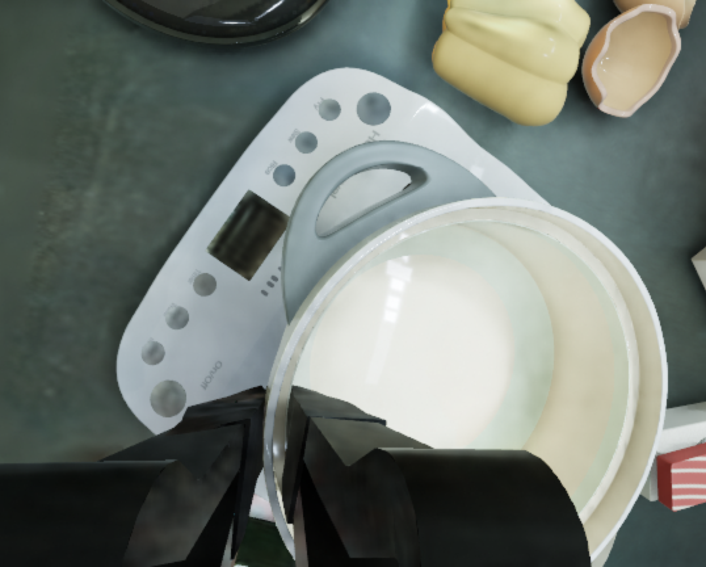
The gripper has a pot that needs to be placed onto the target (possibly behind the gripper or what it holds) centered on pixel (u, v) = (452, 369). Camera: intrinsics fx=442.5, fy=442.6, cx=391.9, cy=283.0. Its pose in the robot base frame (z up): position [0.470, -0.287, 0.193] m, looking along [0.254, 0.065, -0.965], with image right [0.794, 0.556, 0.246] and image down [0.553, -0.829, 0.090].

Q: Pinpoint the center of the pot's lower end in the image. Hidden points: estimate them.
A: (417, 362)

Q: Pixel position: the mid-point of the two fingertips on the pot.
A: (275, 416)

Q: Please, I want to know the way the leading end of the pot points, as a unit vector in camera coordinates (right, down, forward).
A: [-0.30, -0.11, 0.95]

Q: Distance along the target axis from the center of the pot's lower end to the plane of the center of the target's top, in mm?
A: 4 mm

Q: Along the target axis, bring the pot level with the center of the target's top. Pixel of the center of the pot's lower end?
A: (414, 359)

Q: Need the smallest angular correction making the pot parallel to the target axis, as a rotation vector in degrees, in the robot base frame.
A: [1, -4, 0]

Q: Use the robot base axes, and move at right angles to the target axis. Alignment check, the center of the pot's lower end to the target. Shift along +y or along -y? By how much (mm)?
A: +y, 5 mm

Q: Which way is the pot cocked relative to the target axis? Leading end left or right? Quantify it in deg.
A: Left, 3 deg

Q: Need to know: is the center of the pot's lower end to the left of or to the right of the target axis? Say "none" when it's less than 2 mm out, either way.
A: Left

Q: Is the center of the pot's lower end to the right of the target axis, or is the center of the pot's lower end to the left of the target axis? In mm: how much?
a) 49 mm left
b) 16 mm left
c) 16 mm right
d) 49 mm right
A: b

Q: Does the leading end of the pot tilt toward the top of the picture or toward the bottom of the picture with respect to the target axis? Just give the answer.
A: Up

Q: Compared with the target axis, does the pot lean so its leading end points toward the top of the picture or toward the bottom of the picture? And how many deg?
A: Up, 2 deg

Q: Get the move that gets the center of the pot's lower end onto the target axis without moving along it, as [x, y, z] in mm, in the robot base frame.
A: [15.8, 5.0, 0.0]

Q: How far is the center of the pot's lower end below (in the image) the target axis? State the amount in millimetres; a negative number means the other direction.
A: -5

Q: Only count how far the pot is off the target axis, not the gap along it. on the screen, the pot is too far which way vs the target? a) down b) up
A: b

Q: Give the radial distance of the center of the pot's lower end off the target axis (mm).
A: 17 mm
